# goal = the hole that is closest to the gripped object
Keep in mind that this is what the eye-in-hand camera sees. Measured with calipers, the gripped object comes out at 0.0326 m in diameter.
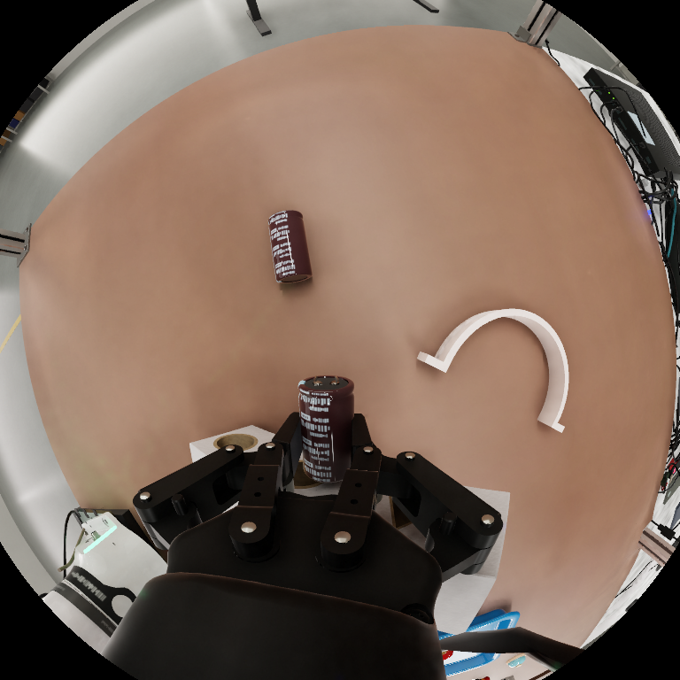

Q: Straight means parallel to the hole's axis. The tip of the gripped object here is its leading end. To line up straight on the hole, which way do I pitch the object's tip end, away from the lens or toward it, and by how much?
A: Toward the lens, 6°

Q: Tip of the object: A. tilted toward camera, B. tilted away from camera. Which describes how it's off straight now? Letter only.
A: B

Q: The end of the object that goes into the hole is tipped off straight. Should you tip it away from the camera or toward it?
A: toward

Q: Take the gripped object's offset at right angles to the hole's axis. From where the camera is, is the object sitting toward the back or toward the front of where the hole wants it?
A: front

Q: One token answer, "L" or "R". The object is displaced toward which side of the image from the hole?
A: R

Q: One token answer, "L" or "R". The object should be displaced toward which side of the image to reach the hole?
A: L
